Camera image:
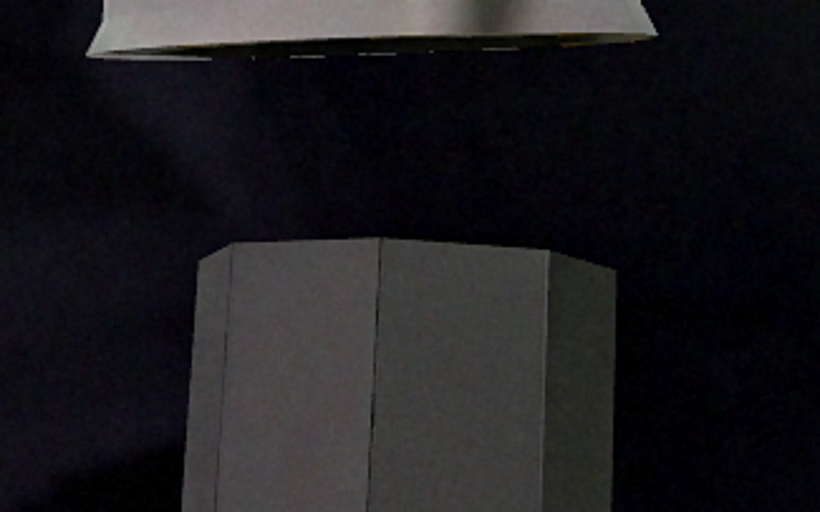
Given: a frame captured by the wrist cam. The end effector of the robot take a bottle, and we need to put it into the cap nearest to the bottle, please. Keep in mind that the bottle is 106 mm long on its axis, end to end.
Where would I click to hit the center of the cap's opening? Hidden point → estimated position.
[377, 46]
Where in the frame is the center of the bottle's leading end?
[407, 263]
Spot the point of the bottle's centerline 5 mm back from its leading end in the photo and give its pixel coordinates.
[402, 385]
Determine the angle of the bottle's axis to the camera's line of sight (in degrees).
83 degrees
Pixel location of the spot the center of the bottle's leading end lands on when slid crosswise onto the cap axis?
[383, 265]
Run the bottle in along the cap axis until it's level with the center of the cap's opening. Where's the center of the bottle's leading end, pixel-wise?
[400, 46]
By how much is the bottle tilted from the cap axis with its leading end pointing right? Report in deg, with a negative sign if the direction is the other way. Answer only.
4
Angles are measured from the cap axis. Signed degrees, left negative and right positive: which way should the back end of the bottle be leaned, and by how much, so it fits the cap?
+4°
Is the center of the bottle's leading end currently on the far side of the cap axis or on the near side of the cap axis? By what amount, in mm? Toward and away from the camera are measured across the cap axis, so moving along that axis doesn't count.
Hard to tell from this view: somewhere between 5 mm to the near side and 8 mm to the far side. A closer look or another angle would help.
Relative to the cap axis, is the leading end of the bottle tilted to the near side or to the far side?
far side
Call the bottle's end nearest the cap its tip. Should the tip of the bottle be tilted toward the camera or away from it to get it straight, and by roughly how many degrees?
Toward the camera, 11°
